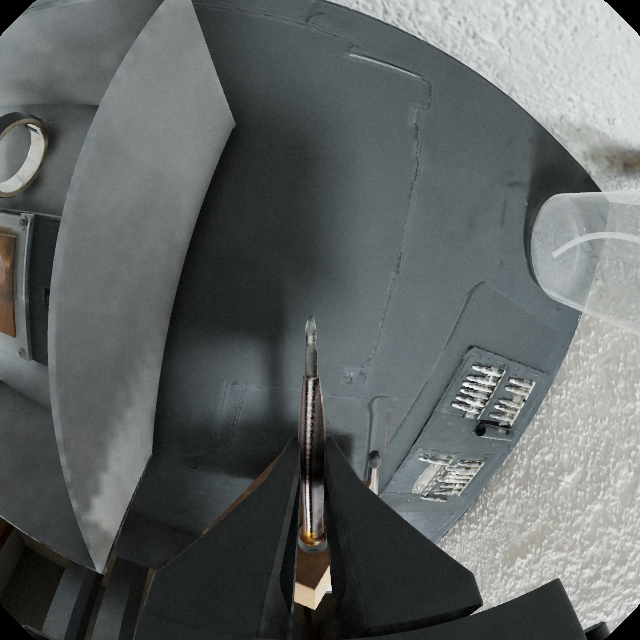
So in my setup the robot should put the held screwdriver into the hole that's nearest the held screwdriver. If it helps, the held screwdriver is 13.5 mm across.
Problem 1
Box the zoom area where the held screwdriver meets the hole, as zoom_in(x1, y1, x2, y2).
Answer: zoom_in(250, 470, 350, 570)
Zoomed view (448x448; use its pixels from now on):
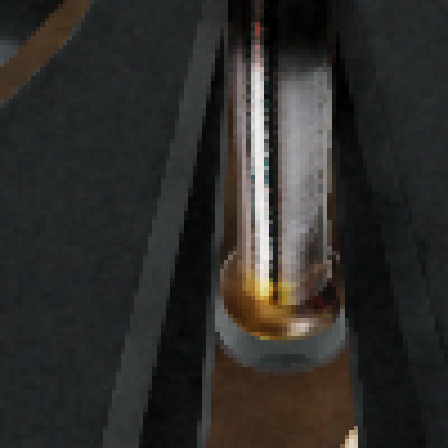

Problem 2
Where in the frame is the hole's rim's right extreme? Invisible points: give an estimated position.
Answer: (352, 311)

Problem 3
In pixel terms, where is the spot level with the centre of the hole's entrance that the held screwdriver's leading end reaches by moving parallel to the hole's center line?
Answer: (284, 301)

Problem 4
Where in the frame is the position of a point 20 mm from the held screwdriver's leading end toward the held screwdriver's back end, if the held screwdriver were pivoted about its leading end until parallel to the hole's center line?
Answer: (283, 194)

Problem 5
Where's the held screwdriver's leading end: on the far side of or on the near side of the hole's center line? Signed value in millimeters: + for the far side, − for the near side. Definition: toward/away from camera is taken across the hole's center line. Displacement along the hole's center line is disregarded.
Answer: 1.5

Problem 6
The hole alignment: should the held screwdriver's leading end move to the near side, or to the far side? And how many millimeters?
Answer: 1.5 mm to the near side

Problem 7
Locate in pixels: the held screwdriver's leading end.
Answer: (284, 297)

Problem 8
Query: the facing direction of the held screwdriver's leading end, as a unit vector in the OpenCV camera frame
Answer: [-0.01, 0.96, 0.27]

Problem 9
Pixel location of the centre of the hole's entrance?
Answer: (282, 312)
